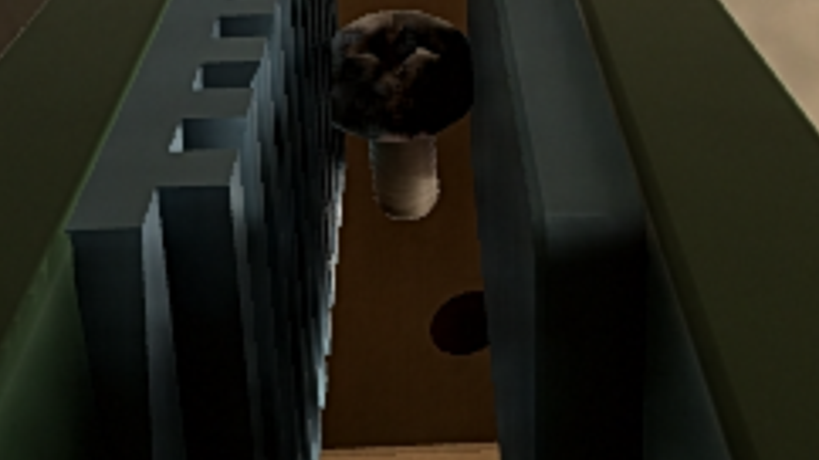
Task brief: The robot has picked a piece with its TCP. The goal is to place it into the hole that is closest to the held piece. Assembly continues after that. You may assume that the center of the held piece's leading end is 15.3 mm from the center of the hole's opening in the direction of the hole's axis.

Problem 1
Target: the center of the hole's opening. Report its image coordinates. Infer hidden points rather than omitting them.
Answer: (467, 322)

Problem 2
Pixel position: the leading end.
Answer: (406, 198)

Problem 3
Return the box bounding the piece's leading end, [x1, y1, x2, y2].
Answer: [374, 174, 438, 223]

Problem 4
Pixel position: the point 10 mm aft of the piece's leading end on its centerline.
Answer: (397, 87)

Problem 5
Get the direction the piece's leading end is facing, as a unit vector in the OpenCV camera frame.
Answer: [0.05, 0.80, 0.60]

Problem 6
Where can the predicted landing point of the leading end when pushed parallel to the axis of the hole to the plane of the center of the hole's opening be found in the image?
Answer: (472, 348)

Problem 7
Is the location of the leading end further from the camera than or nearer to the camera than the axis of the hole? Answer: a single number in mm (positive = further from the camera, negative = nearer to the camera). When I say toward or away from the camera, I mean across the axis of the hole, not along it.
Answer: -2.4

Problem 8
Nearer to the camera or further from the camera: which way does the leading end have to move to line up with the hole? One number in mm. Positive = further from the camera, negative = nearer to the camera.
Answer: 2.4

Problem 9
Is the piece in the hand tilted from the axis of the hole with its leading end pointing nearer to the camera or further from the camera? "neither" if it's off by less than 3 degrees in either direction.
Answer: further

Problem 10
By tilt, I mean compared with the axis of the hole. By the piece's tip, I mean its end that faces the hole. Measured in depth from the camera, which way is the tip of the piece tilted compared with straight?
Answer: Away from the camera

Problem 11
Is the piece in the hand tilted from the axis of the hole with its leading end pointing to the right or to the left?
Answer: left

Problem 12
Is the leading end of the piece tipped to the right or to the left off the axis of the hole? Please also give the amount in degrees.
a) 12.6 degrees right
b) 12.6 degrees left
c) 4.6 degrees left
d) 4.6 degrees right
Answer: b

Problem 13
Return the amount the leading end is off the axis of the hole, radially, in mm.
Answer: 2.4
